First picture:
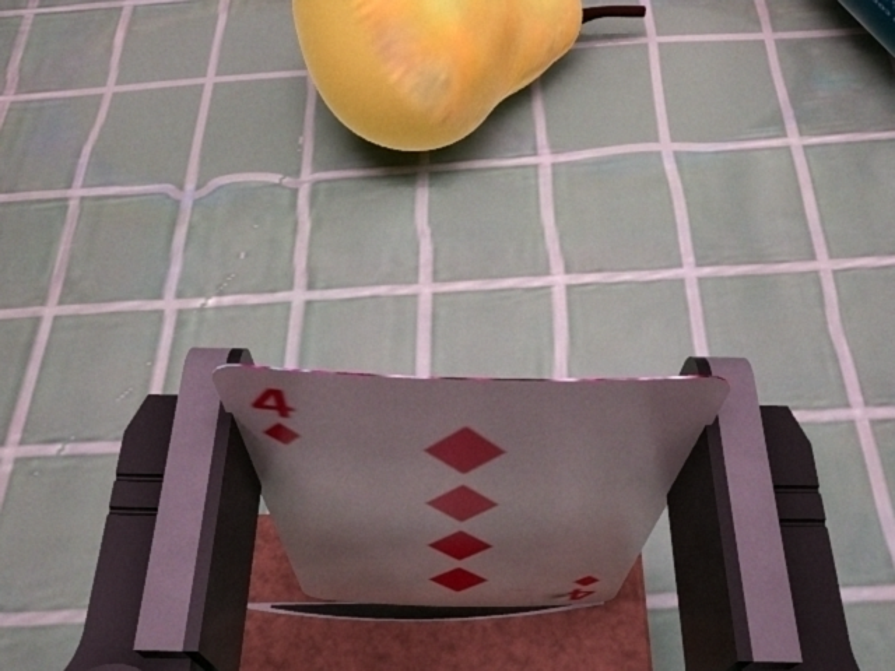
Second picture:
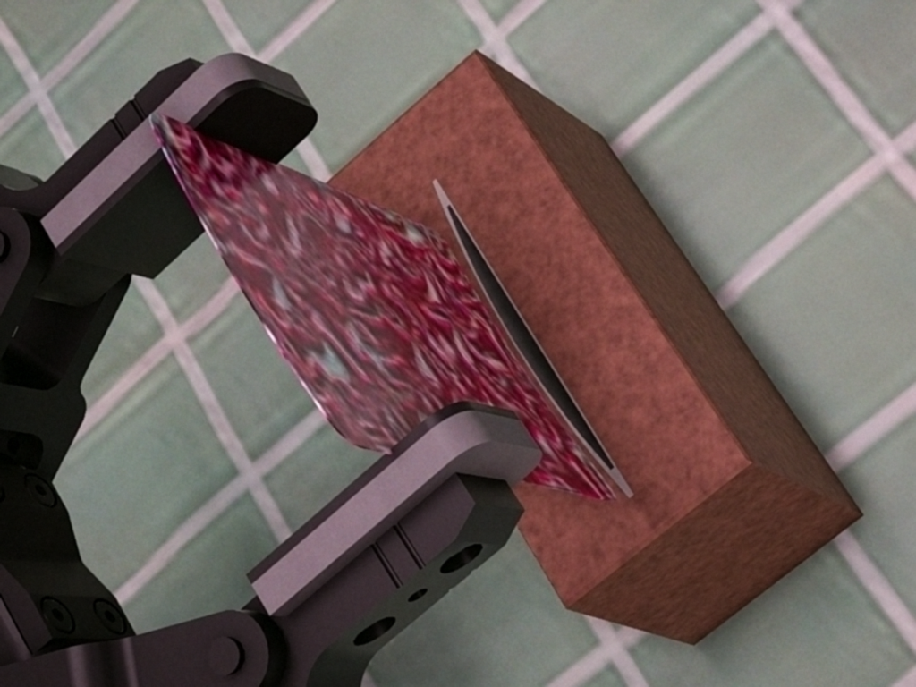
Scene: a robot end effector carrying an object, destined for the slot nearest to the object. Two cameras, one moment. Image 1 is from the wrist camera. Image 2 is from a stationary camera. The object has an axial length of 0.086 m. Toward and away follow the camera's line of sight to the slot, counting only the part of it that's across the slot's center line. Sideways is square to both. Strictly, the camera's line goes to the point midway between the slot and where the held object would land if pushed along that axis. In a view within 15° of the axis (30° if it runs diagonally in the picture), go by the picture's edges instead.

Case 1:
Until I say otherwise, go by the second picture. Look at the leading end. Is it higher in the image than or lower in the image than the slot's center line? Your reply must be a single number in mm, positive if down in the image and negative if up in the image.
4.1

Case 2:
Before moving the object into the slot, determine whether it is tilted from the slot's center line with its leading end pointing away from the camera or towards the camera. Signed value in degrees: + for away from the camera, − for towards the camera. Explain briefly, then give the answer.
If it were straight, the object would be seen about 32° from end-on
It's seen about 27° from end-on
Its back end leans 32 - 27 = 5° towards the camera, so its leading end points away from the camera
So: 5

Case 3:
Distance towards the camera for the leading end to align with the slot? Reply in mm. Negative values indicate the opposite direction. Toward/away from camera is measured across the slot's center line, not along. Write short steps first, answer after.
The second picture: leading end at (525, 366), slot at (521, 336)
The first picture: leading end at (458, 602), slot at (418, 611)
Let g be the gap along the axis, d the offset away from the second picture's camera, and s the offset downward in the second picture
s ≈ 4.1 mm
In the second picture it looks -2.7 mm out along the axis: 0.53 g + 0.85 d - 0.01 s = -2.7
In the first picture it looks 7.2 mm across the axis (right is positive): -1.0 d + 0.04 s = 7.2
Solving: g = 6.3 mm, d = -7.0 mm
So: -7.0

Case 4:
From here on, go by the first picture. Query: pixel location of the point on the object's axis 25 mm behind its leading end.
(461, 559)

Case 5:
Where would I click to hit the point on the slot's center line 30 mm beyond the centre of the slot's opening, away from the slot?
(395, 560)

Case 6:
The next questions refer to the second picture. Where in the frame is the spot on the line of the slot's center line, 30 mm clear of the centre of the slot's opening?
(428, 291)

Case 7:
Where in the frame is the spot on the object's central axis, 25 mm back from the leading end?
(455, 343)

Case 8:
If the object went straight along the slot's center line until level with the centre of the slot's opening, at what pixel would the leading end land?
(544, 374)

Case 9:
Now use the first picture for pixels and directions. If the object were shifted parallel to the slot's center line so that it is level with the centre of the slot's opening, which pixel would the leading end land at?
(461, 611)

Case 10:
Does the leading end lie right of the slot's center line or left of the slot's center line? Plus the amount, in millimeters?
7.5 mm right

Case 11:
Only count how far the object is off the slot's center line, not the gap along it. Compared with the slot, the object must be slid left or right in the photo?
Left
